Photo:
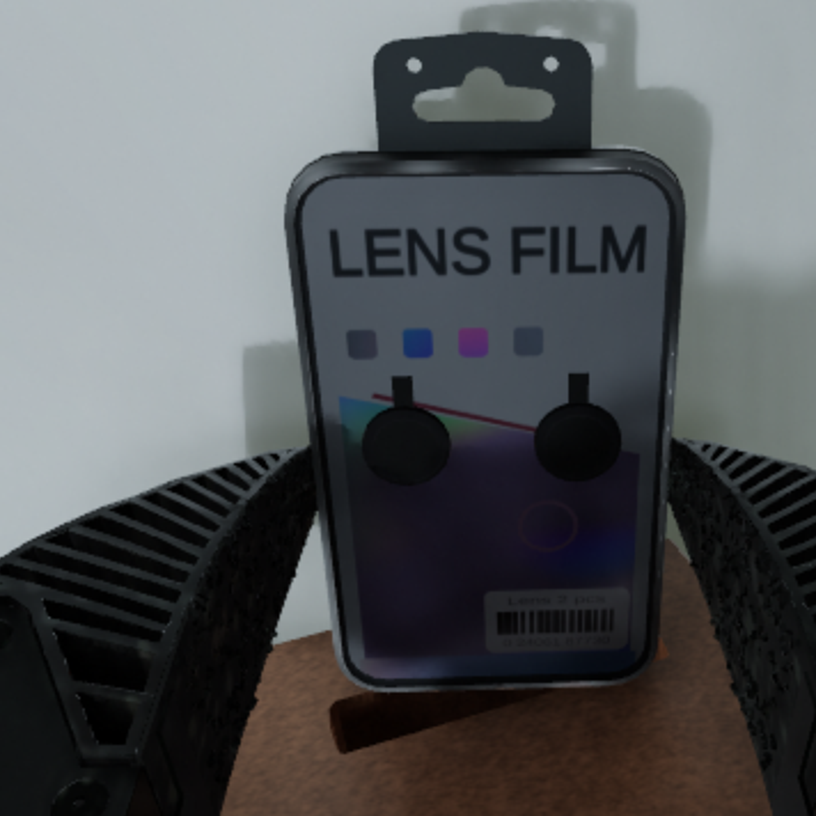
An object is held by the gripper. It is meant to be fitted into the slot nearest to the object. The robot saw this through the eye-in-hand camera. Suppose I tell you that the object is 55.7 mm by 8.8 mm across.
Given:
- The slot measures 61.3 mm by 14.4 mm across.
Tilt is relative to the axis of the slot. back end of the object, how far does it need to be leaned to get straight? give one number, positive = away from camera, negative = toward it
+5°
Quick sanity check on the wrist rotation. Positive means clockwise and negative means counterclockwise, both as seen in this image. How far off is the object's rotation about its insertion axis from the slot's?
15°
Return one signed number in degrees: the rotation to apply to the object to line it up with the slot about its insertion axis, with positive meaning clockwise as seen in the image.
-15
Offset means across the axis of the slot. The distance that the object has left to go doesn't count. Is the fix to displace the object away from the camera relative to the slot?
Yes
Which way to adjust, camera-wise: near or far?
Far.
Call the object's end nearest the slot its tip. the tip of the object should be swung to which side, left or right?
right
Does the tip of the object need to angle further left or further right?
Further right
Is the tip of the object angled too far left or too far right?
Too far left
